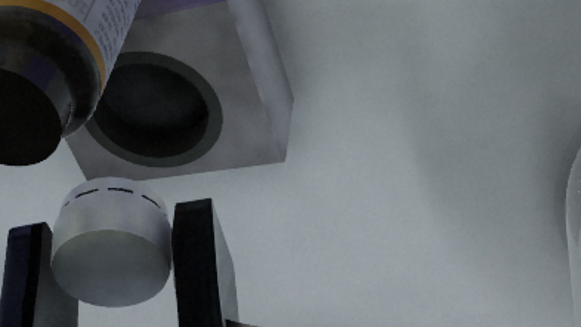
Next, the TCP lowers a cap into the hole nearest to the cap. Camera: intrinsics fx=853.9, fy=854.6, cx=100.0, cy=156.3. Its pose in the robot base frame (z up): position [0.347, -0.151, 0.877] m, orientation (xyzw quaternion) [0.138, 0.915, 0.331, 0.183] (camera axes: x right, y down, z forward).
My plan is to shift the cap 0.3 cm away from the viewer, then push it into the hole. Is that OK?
No. That move goes the wrong way. Swing the cap's rear end 10° to the left and 3° away from the viewer, pivoting on its leading end. Move the cap 0.3 cm toward the viewer. Then push it straight in.
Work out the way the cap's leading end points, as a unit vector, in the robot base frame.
[0.18, -0.06, -0.98]
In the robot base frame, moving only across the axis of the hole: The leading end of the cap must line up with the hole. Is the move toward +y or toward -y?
-y
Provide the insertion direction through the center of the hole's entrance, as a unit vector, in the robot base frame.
[0.00, 0.00, -1.00]
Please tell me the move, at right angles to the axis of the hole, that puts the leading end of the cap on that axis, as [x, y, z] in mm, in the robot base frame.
[-1.6, -2.1, 0.0]
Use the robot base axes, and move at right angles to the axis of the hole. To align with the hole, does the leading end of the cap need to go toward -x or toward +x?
-x
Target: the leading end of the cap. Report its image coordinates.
[114, 216]
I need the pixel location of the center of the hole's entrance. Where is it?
[148, 112]
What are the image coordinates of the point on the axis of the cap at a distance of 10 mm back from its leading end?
[111, 256]
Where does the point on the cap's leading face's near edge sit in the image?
[126, 177]
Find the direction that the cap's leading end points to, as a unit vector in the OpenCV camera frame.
[0.06, -0.66, 0.74]
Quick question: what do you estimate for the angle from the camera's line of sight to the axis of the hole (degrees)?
41°
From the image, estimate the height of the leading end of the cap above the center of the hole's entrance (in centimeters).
2.9 cm
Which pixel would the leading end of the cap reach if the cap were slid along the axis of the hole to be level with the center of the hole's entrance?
[145, 121]
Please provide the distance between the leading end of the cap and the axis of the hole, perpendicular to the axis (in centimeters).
0.3 cm
